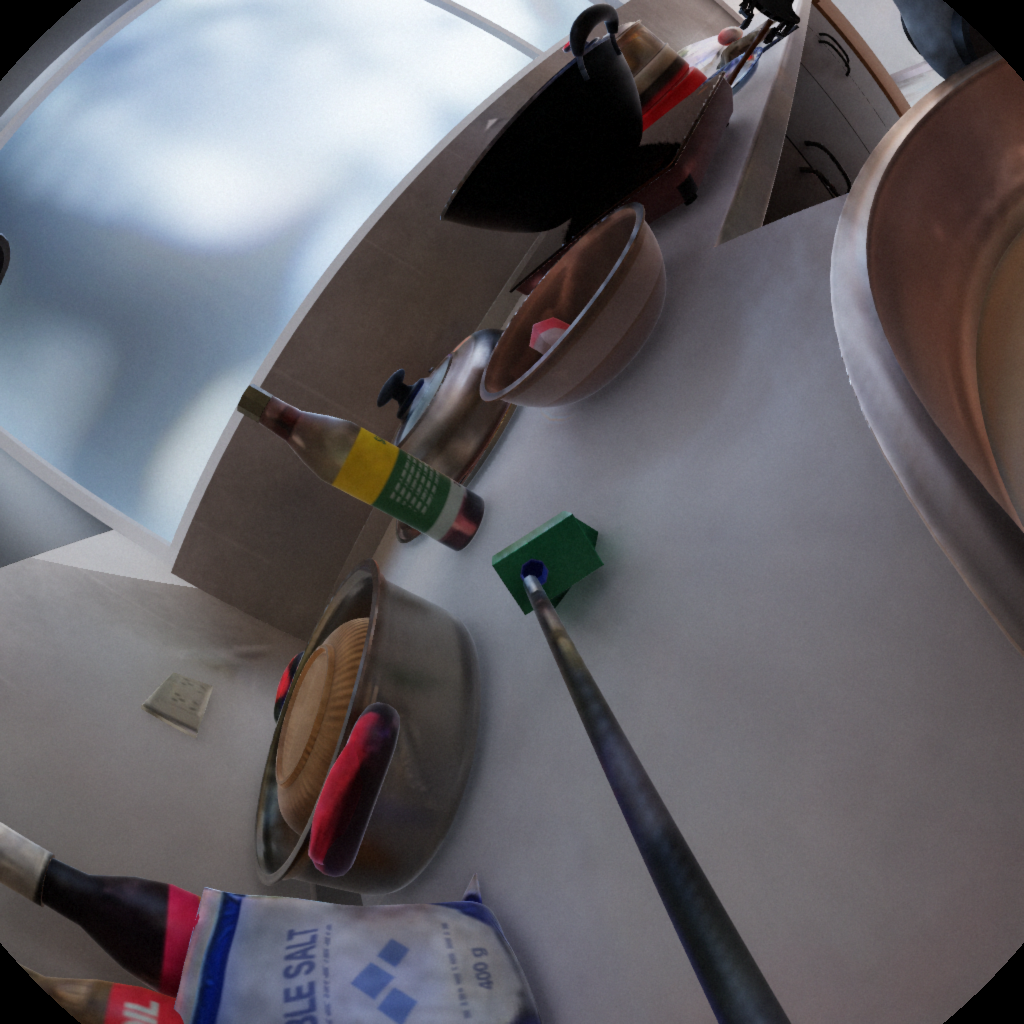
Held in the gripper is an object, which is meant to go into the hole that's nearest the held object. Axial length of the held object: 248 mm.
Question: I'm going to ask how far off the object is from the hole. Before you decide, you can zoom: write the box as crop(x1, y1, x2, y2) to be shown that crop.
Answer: crop(490, 520, 590, 620)
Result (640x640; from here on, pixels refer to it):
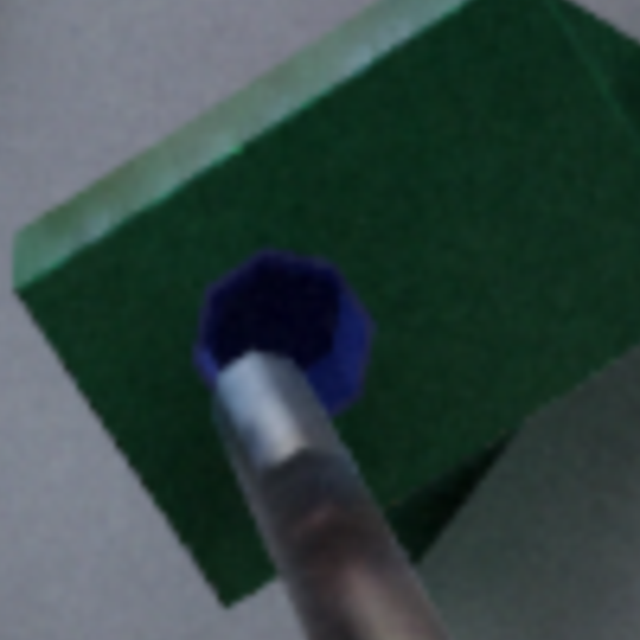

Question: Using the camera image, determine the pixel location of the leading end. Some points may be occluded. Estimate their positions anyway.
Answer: (262, 404)

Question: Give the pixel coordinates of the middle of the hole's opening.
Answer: (283, 343)

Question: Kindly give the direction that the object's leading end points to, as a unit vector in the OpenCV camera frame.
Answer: [-0.07, -0.08, 0.99]

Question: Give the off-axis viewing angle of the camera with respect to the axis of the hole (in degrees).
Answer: 12

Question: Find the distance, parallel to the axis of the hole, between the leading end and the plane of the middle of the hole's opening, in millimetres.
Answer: Hard to tell when looking along the axis: probably 0 to 23 mm. A look from the side would help.

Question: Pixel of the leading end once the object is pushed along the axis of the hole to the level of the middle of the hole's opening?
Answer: (255, 386)

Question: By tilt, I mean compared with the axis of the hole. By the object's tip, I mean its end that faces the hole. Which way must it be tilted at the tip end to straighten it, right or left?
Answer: right

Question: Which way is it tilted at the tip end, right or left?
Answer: left

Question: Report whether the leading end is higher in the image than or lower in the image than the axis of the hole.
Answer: Lower

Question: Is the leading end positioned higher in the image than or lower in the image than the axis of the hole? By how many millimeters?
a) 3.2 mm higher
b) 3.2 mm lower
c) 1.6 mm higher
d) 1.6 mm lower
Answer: b

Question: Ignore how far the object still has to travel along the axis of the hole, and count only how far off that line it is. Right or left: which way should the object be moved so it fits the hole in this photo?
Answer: right

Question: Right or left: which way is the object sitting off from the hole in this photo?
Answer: left
